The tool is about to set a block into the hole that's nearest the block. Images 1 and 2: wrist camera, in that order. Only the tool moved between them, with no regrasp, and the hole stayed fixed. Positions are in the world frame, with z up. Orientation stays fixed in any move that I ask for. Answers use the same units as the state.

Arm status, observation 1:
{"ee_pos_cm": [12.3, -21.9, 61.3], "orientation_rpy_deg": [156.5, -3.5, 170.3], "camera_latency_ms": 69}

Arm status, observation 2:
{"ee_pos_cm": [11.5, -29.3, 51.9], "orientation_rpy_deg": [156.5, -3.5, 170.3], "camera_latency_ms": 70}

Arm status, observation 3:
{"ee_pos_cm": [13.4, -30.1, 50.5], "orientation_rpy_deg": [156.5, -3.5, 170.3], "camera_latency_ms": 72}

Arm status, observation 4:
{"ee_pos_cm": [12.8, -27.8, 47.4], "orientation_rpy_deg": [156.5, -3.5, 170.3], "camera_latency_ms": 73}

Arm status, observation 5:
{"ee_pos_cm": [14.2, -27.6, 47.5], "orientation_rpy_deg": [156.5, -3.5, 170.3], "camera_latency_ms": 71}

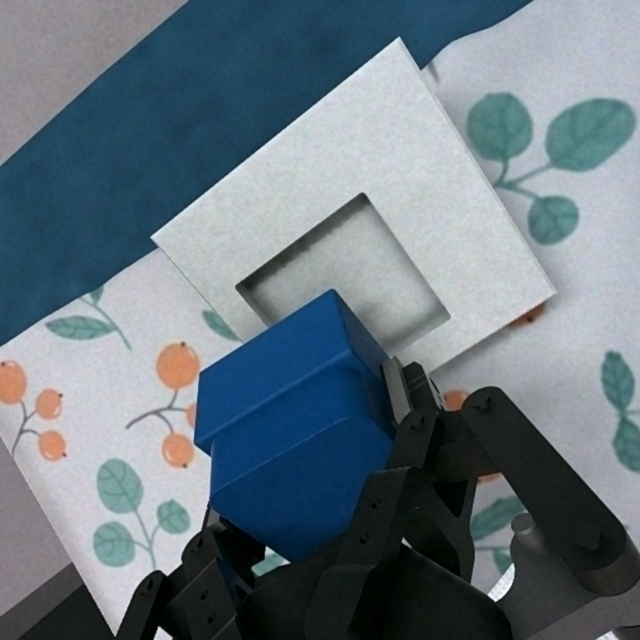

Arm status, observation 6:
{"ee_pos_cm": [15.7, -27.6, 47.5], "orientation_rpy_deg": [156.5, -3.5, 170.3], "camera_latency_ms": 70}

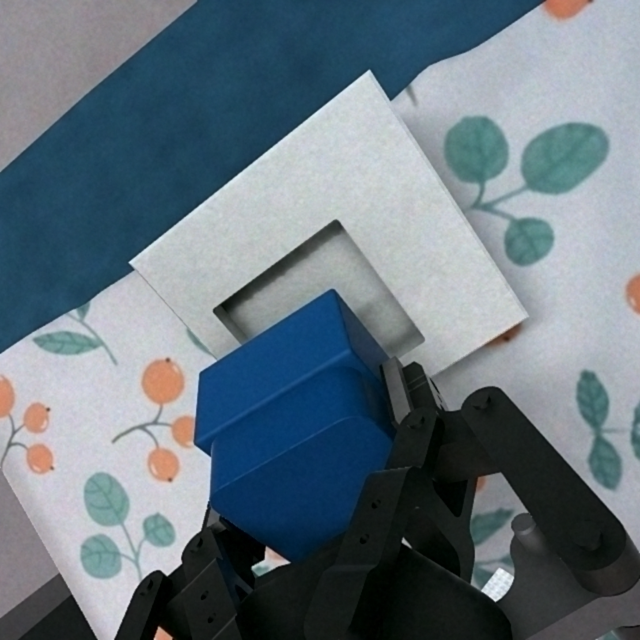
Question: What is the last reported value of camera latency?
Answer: 70 ms
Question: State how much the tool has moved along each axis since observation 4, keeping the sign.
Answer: [2.9, 0.2, 0.1]
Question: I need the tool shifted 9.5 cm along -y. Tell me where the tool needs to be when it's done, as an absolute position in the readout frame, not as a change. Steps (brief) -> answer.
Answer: Now at [15.7, -27.6, 47.5]
Move by [0.0, -9.5, 0.0]
x: 15.7 + 0.0 = 15.7
y: -27.6 - 9.5 = -37.1
z: 47.5 + 0.0 = 47.5
Answer: [15.7, -37.1, 47.5]
